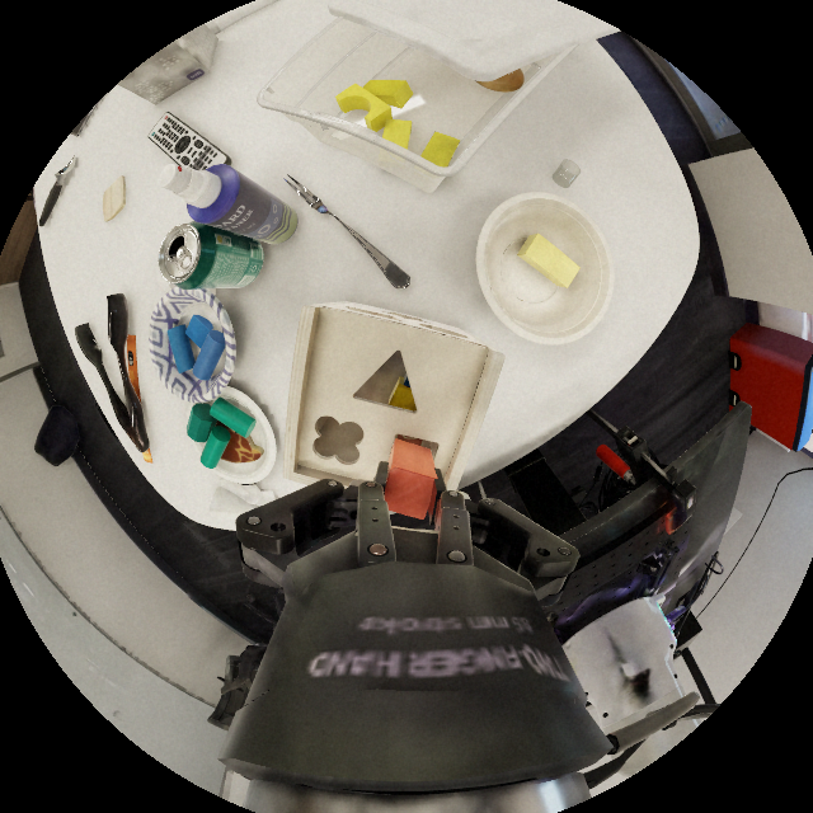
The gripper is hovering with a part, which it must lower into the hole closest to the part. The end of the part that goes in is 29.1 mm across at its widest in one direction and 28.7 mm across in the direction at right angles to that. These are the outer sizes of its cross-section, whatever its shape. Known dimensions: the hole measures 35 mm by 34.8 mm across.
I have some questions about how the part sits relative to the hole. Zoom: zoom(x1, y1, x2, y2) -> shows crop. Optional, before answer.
zoom(320, 380, 490, 550)
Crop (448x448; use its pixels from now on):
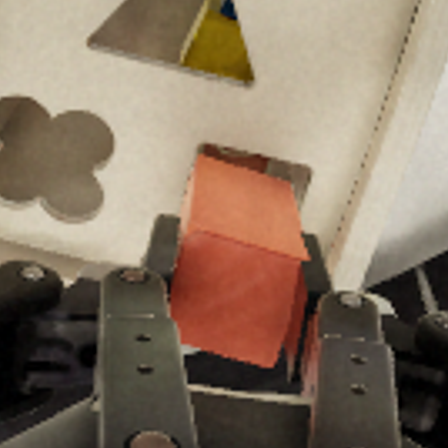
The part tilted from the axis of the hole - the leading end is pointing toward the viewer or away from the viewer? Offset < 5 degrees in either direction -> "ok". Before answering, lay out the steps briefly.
If it were straight, the part would be seen about 31° from end-on
It's seen about 20° from end-on
Its back end leans 31 - 20 = 11° toward the viewer, so its leading end points away from the viewer
So: Away
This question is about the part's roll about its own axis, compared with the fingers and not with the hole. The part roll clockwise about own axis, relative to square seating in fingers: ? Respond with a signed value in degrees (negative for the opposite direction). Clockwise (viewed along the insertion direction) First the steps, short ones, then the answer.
Across its leading end, its midline runs from x=183, y=198 to x=276, y=225
Square in the fingers, that would run from x=181, y=206 to x=278, y=217
So it's rolled about 10° clockwise
So: 10
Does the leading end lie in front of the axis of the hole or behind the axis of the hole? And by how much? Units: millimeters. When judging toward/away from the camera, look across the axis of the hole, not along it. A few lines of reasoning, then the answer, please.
Leading end at x=230, y=212, hole at x=242, y=204
Gap along the axis ≈ 3.9 mm
Pushed straight in, it lands at x=230, y=205
Its miss has a component of 0.4 px away from the viewer
Scale that way ≈ 2.87 px/mm
Offset = 0.4 / 2.87 = 0.1 mm
So: Behind, 0.1 mm
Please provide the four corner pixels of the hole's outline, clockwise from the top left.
x=198, y=141, x=314, y=167, x=281, y=263, x=172, y=239
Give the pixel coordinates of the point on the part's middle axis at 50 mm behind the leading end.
x=232, y=283
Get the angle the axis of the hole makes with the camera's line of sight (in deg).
31 degrees
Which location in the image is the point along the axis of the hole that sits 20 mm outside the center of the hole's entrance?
x=242, y=241
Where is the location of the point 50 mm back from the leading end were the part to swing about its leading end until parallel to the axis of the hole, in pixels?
x=229, y=318
